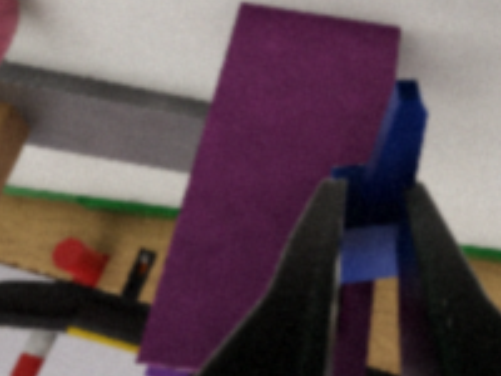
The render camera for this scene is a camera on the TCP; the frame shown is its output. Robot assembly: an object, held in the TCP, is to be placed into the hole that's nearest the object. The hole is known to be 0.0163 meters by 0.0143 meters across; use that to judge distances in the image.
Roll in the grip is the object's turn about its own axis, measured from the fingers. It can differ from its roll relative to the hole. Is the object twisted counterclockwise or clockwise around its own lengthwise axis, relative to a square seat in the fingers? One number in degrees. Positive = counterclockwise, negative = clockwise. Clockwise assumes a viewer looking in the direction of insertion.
8.9
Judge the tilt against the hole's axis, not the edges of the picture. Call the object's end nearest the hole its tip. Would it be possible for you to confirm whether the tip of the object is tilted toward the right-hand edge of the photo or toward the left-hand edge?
It is tilted toward the right-hand edge.
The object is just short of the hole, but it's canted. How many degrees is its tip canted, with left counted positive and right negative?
-4.4°
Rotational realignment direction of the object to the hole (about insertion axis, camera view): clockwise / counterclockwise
clockwise
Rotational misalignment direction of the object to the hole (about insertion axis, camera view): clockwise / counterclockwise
counterclockwise
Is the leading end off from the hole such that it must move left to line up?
Yes
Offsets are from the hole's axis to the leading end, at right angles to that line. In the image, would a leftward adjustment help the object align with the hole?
Yes
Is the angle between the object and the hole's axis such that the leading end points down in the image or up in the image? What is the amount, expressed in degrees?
Down, 9.9°
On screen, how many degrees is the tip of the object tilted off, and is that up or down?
9.9°, down
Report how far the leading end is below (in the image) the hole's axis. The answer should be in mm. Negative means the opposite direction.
-6.6
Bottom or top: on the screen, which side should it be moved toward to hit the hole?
bottom
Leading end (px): [368, 250]
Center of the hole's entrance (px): [314, 291]
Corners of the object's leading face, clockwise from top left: [332, 226], [396, 219], [405, 276], [337, 284]
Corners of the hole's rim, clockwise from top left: [283, 251], [355, 261], [346, 333], [270, 323]
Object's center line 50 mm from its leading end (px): [377, 123]
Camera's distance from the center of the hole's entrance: 14.2 cm
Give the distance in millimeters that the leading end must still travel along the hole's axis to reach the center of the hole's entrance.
Unclear from nearly end-on: probably 7 to 23 mm. A look from the side would settle it.
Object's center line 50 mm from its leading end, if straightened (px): [405, 180]
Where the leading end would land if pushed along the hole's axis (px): [363, 260]
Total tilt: 10.9°
